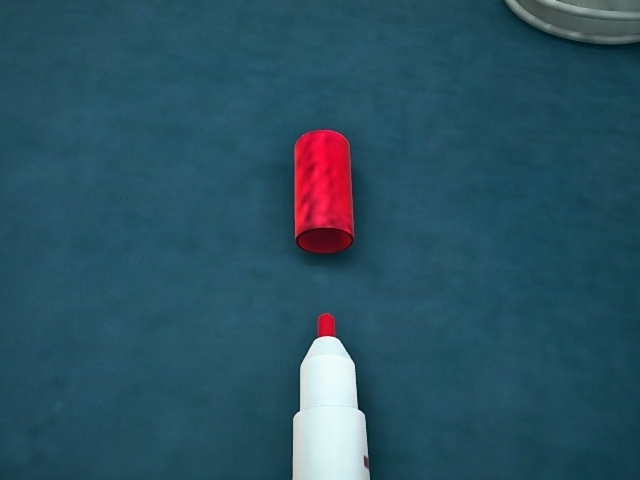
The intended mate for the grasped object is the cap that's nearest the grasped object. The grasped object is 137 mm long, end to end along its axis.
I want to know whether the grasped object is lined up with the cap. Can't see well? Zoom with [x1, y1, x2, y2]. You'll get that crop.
[170, 150, 450, 430]
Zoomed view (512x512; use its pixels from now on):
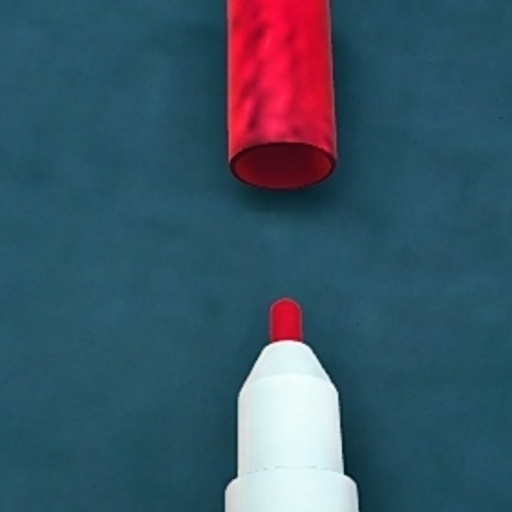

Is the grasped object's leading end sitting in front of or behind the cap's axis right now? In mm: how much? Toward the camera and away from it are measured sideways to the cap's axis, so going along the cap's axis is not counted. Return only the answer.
in front, 4 mm

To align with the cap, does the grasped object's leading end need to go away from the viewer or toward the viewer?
away

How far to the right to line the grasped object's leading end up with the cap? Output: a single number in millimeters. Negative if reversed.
0

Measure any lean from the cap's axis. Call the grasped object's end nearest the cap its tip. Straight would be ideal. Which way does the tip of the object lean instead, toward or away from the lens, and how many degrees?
Away from the lens, 13°

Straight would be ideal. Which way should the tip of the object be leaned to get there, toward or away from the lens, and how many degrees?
Toward the lens, 13°

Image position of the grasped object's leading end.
(285, 302)

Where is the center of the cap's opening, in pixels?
(282, 167)

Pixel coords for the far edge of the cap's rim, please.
(283, 188)

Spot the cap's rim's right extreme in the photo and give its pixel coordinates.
(330, 166)

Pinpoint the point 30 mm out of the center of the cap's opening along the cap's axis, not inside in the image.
(288, 376)

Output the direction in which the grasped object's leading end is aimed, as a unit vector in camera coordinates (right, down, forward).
[-0.02, -0.77, 0.64]

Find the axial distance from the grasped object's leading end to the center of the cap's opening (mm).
21 mm

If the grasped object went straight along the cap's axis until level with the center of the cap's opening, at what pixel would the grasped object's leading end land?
(281, 154)
